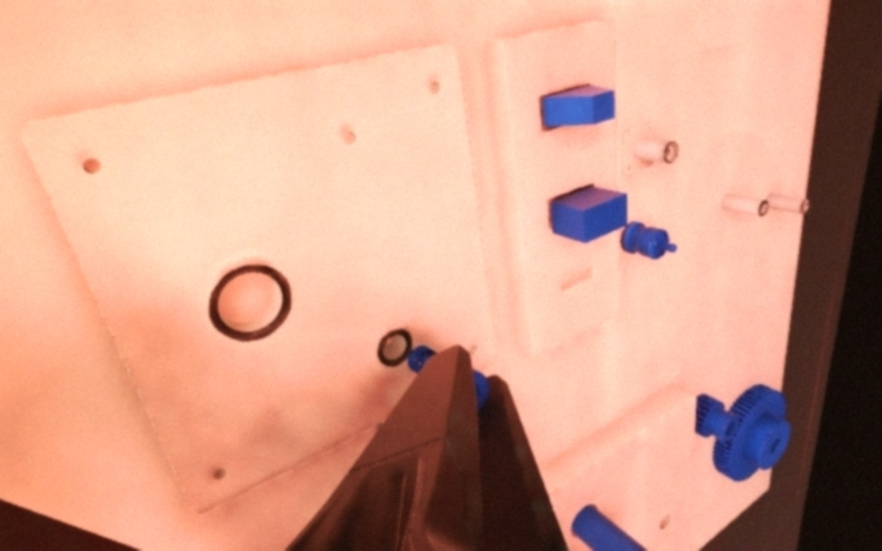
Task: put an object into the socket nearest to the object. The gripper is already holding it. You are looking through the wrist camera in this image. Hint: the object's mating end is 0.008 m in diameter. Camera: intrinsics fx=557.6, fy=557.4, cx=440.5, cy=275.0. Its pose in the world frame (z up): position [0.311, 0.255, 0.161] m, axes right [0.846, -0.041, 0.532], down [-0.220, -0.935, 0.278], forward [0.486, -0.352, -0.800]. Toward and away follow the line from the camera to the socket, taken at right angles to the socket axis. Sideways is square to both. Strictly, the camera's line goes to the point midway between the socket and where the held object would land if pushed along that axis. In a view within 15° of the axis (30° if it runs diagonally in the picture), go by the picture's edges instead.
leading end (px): [419, 357]
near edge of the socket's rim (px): [386, 340]
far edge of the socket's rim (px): [403, 354]
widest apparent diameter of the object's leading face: 28 px
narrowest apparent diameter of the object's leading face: 23 px
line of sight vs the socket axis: 37°
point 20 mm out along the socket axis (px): [426, 373]
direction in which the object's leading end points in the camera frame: [-0.47, -0.21, 0.86]
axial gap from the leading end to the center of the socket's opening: 19 mm
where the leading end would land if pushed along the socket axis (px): [389, 334]
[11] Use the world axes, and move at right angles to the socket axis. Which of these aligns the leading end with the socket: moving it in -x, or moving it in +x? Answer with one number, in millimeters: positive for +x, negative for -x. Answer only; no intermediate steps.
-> 2
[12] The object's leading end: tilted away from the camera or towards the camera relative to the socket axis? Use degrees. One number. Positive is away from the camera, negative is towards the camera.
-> 6
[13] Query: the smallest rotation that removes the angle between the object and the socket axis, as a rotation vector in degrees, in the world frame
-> [5, 3, 0]
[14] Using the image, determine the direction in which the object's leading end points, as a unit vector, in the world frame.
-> [0.06, -0.09, -0.99]
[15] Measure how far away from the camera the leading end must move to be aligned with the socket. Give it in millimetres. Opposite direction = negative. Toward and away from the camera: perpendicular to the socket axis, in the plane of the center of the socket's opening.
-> 5
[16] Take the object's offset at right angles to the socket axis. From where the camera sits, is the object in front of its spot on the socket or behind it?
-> in front
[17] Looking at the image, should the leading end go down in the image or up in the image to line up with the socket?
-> down
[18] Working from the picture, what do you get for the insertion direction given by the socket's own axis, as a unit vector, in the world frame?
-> [0.00, 0.00, -1.00]
